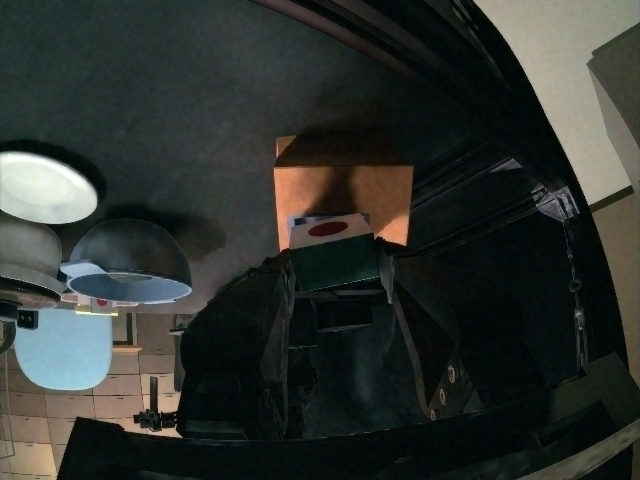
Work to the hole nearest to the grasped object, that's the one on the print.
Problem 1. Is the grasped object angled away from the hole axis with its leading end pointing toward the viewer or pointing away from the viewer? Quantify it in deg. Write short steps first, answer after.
Leading end at (329, 237)
30 mm back along its center line: (334, 258)
If it were straight, that would be at (334, 268)
The difference has a component of 9.2 px toward the viewer
At about 1.95 px/mm, that's 9.2 / 1.95 = 4.7 mm
Its tail end leans asin(4.7 / 30) = 9° that way, so its leading end points away from the viewer
=> 9° away

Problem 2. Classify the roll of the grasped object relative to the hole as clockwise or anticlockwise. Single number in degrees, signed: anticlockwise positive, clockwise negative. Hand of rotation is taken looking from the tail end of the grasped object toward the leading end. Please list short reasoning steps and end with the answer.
Across its leading end, its midline runs from (295, 244) to (362, 230)
Matched to the hole, that would run from (294, 239) to (363, 236)
So it's rolled about 10° anticlockwise
=> 10

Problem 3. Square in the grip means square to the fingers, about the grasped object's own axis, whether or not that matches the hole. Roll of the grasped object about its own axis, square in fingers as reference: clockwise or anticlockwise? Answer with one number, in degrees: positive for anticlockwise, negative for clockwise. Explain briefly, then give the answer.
Across its leading end, its midline runs from (295, 244) to (362, 230)
Square in the fingers, that would run from (295, 240) to (363, 234)
So it's rolled about 7° anticlockwise
=> 7

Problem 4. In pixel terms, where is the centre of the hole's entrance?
(328, 235)

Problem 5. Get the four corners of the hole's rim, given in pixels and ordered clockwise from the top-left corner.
(293, 217), (363, 215), (362, 252), (295, 255)

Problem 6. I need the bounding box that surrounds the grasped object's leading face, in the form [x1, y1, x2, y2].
[291, 212, 365, 262]

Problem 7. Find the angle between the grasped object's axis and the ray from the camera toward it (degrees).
18

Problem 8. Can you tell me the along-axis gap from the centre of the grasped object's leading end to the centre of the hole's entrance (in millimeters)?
2.6

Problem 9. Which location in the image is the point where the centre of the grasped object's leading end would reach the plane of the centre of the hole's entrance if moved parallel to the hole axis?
(328, 235)
